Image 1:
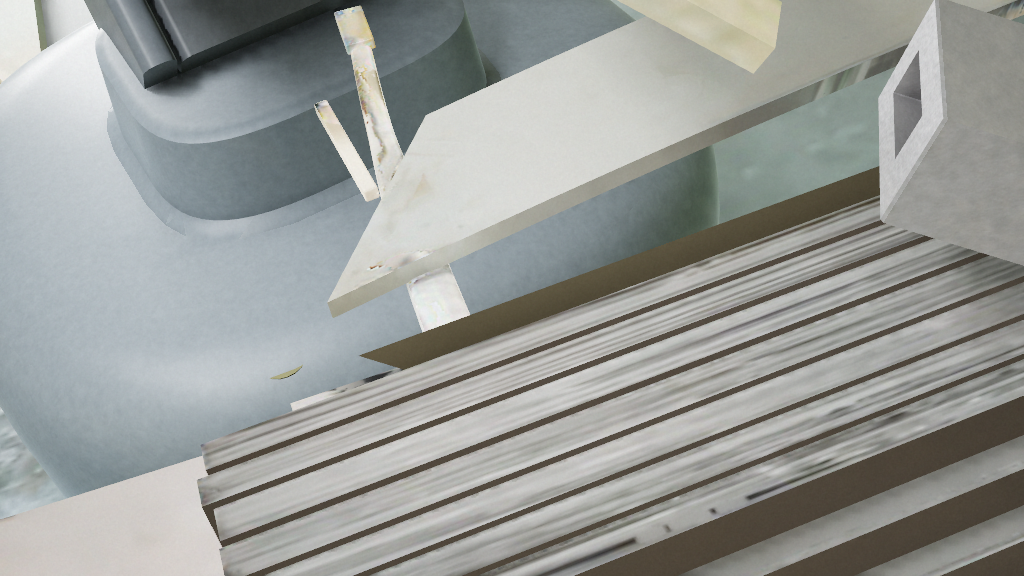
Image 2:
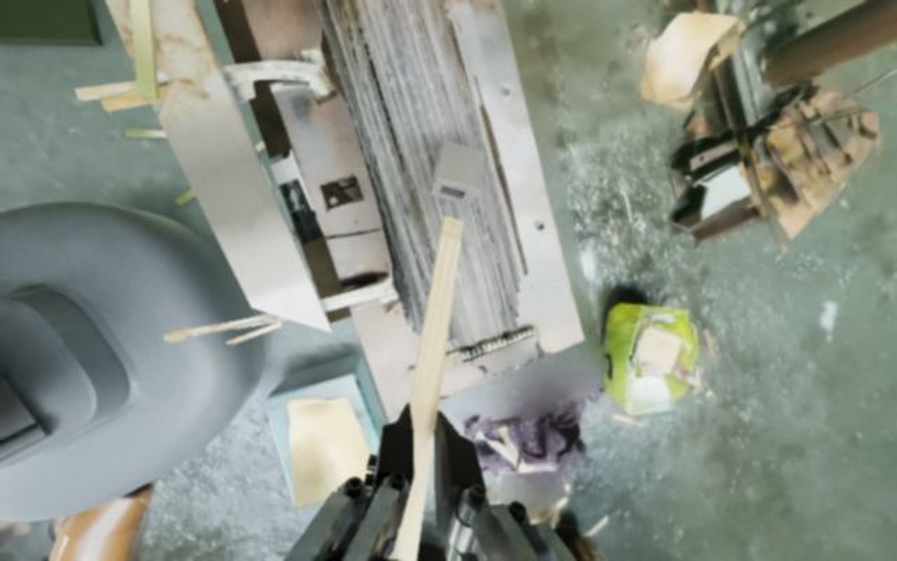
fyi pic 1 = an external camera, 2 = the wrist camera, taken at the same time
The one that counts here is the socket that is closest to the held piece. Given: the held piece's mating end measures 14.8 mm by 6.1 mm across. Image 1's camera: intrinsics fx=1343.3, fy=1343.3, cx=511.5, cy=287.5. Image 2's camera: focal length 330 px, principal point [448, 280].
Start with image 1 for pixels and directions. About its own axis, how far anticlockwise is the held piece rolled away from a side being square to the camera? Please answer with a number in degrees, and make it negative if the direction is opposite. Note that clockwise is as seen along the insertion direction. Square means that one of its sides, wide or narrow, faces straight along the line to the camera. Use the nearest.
-29

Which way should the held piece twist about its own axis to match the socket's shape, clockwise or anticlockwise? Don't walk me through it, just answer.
Clockwise

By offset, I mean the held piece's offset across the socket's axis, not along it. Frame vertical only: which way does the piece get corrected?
Toward the bottom

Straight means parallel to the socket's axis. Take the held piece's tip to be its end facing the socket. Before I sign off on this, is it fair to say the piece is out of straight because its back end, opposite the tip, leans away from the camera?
No

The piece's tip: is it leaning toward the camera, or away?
away

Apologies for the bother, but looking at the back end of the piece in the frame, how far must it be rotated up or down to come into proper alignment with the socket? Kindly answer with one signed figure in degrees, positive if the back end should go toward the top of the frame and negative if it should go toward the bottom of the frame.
-11°

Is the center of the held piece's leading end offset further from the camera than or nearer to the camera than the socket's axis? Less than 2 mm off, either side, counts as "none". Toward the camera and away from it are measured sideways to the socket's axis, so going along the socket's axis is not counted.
Nearer

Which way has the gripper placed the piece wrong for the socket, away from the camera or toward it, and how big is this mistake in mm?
Toward the camera, 5.5 mm.

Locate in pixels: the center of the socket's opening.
[907, 103]

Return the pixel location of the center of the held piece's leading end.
[769, 38]

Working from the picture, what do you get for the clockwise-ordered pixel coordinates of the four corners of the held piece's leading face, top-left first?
[781, 1], [776, 48], [755, 76], [761, 27]

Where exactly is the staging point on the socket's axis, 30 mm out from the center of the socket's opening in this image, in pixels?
[737, 51]

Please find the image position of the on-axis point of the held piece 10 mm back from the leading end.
[716, 8]

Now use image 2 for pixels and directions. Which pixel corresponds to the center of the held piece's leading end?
[452, 220]

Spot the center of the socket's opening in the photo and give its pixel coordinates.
[452, 192]

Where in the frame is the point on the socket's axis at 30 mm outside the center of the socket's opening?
[446, 227]

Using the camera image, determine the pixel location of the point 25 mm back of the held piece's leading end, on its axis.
[448, 248]

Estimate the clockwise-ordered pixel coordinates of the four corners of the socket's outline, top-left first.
[442, 185], [466, 192], [462, 199], [439, 192]

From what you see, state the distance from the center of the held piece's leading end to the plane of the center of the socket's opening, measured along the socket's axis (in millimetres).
26.7

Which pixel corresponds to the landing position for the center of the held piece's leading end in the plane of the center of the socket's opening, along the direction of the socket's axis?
[457, 189]

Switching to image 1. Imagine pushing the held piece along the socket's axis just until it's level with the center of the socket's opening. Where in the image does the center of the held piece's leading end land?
[923, 86]

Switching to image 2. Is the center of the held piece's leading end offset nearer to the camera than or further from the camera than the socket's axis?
Nearer
